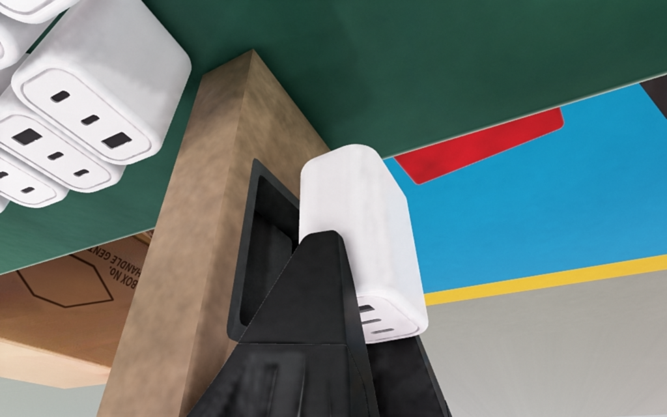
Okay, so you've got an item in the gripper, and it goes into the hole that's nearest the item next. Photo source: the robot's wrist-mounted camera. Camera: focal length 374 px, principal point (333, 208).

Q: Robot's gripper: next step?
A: Shift the item 2.3 mm away from the viewer. Then guide it straight in.

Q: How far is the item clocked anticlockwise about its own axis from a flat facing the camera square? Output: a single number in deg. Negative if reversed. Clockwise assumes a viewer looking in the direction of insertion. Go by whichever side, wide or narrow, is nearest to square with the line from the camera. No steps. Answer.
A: -31.2
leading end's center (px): (323, 257)
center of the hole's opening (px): (290, 266)
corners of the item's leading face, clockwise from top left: (297, 172), (343, 220), (349, 344), (292, 314)
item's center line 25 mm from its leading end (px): (389, 238)
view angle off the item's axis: 64.6°
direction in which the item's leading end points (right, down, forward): [-0.88, 0.30, 0.37]
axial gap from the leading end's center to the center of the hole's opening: 15.2 mm
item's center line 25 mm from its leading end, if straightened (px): (390, 241)
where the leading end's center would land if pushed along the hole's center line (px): (286, 266)
